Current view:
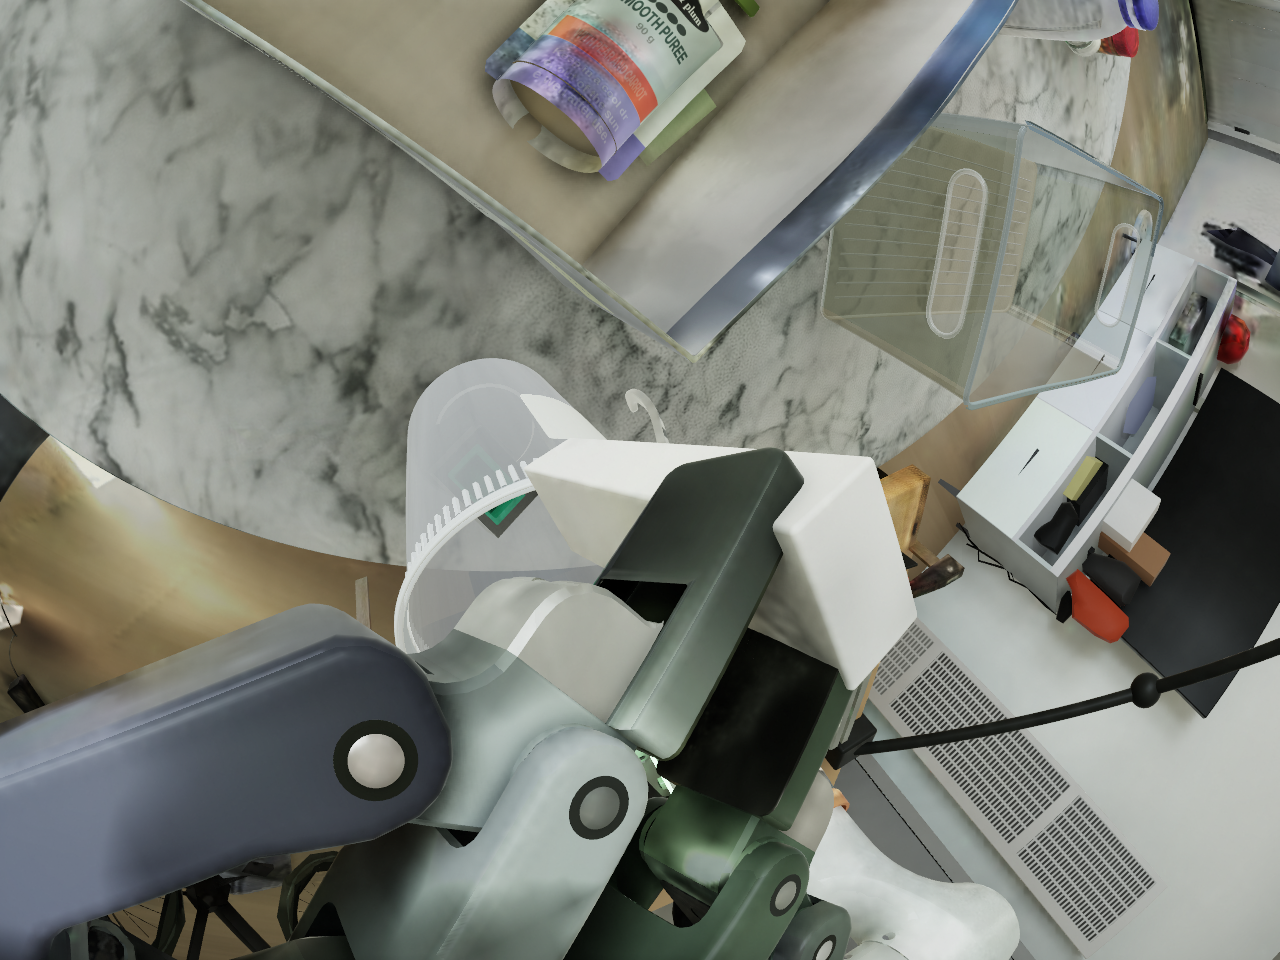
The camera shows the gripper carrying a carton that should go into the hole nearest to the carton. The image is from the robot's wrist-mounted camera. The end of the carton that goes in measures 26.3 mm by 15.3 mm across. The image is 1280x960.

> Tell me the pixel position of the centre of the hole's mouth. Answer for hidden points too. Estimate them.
(487, 484)
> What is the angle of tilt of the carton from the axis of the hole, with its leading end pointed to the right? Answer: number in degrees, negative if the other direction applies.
1
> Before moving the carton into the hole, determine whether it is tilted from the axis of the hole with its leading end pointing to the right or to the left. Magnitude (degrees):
right, 1°
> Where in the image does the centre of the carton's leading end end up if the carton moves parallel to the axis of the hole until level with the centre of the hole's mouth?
(475, 473)
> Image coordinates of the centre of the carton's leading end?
(570, 495)
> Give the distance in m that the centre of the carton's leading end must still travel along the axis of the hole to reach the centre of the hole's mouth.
Hard to tell from nearly end-on: about 0.0920 to 0.1190 m. A side view would help.
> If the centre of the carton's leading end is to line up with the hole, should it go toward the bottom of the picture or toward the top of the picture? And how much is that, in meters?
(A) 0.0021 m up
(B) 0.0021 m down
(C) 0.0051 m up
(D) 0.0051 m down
D
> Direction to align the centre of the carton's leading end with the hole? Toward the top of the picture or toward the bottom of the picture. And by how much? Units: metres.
down, 0.0051 m
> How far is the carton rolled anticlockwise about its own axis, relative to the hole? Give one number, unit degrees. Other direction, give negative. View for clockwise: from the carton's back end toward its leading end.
-13
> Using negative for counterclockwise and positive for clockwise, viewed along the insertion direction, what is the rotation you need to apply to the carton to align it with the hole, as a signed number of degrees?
-13°
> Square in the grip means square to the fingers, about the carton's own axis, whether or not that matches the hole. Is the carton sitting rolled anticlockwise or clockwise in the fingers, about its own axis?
clockwise
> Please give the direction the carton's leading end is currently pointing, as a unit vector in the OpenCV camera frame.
[-0.47, -0.08, 0.88]
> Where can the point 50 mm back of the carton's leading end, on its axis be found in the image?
(670, 523)
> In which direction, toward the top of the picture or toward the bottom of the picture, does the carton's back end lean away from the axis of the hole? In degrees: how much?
down, 1°
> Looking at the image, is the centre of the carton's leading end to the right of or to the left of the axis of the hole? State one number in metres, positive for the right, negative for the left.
-0.0053
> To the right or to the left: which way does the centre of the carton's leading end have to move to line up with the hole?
right
